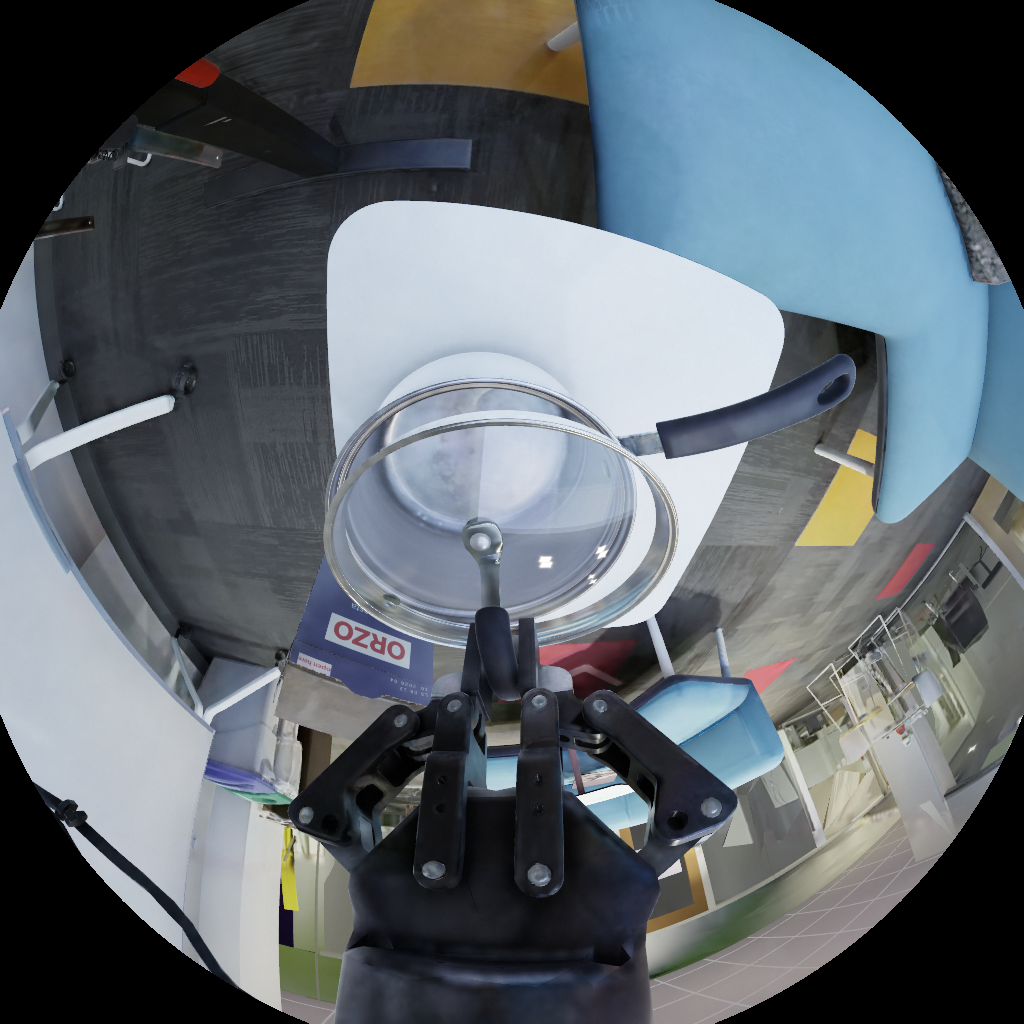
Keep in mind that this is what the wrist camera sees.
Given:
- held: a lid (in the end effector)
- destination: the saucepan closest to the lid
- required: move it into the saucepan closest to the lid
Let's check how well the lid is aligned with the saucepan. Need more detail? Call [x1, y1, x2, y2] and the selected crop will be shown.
[200, 230, 730, 760]
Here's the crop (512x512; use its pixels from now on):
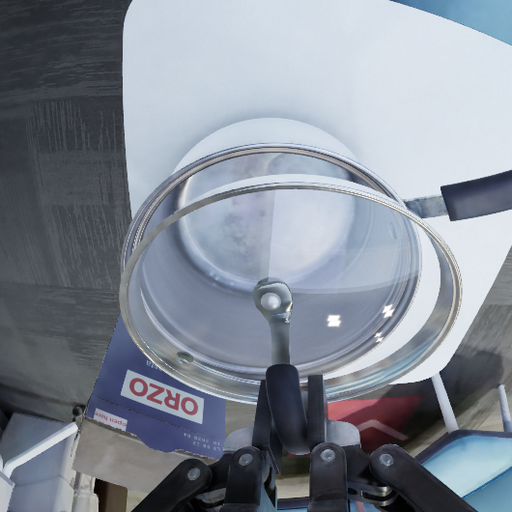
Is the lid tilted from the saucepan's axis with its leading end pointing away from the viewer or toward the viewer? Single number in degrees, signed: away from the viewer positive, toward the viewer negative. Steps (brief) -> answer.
If it were straight, the lid would be seen about 44° from end-on
It's seen about 51° from end-on
Its back end leans 51 - 44 = 7° away from the viewer, so its leading end points toward the viewer
So: -7
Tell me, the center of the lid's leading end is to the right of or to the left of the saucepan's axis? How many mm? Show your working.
Leading end at [291, 311], saucepan at [273, 294]
Gap along the axis ≈ 22.6 mm
Pushed straight in, it lands at [288, 283]
Its miss has a component of 16.3 px to the right
Scale that way ≈ 1.78 px/mm
Offset = 16.3 / 1.78 = 9.2 mm
So: 9.2 mm right
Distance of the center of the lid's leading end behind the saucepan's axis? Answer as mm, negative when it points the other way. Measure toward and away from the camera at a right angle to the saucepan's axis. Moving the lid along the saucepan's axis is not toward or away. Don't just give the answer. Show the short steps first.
Leading end at [291, 311], saucepan at [273, 294]
Gap along the axis ≈ 22.6 mm
Pushed straight in, it lands at [288, 283]
Its miss has a component of 10.2 px toward the viewer
Scale that way ≈ 1.36 px/mm
Offset = 10.2 / 1.36 = 7.5 mm
So: -7.5
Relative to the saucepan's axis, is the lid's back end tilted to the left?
yes
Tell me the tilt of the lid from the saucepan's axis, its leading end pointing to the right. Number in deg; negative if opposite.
3
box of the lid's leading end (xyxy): [137, 173, 443, 383]
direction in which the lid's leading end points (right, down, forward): [-0.04, -0.71, 0.71]
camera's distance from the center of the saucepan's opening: 20.9 cm
